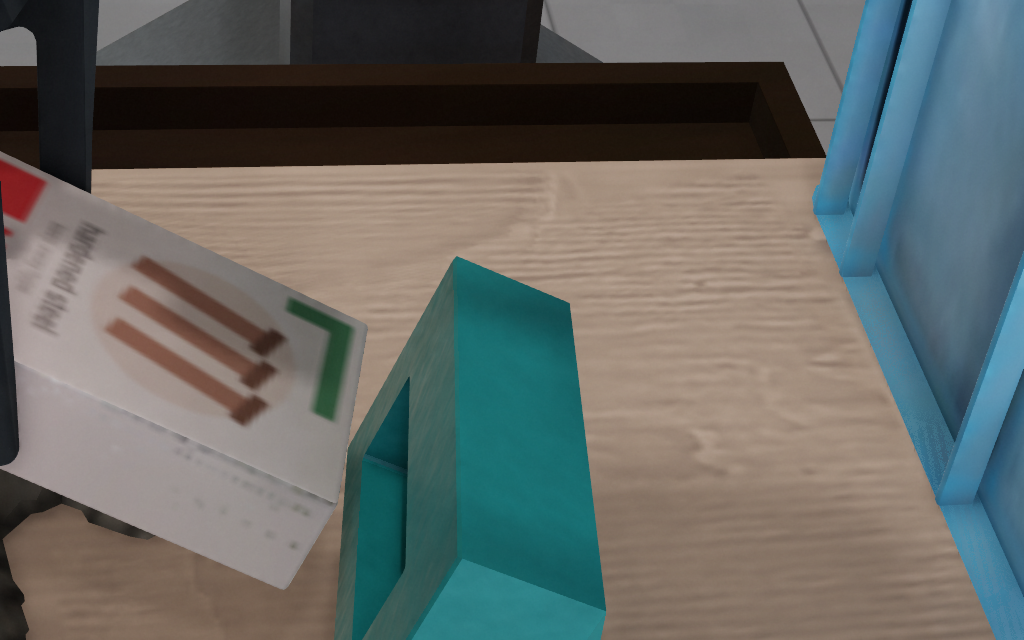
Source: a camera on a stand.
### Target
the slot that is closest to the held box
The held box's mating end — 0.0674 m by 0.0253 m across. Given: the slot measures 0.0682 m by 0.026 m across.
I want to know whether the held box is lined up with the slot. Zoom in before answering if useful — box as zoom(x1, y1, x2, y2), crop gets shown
zoom(0, 10, 630, 640)
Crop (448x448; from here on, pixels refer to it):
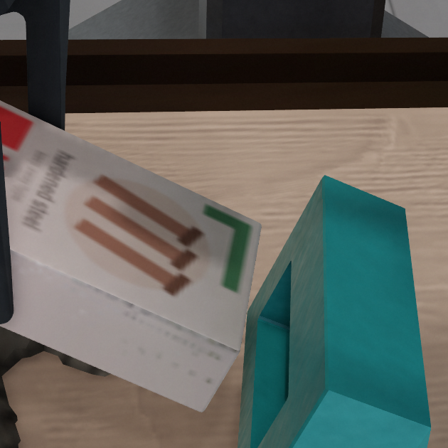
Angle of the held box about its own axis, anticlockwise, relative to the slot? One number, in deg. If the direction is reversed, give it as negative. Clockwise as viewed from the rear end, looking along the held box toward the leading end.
0
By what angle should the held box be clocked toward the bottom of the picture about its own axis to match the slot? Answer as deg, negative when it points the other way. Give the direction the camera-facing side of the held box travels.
0
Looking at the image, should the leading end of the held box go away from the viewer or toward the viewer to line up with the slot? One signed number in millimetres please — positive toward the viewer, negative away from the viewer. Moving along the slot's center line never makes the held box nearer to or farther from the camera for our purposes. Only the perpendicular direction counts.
-4.7
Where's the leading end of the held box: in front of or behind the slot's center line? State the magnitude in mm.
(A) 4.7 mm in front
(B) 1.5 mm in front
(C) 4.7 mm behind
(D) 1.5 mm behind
A
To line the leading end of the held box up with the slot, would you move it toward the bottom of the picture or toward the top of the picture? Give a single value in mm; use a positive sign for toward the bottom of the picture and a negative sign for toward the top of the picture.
+7.6
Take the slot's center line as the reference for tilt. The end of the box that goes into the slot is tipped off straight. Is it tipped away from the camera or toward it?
toward
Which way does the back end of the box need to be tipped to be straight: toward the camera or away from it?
The back end needs to be tipped toward the camera.
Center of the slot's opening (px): (271, 354)
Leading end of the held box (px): (235, 313)
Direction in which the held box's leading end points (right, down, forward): [0.88, 0.41, 0.22]
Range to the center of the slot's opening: 38.9 cm
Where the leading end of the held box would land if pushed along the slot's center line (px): (284, 331)
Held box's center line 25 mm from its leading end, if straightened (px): (155, 283)
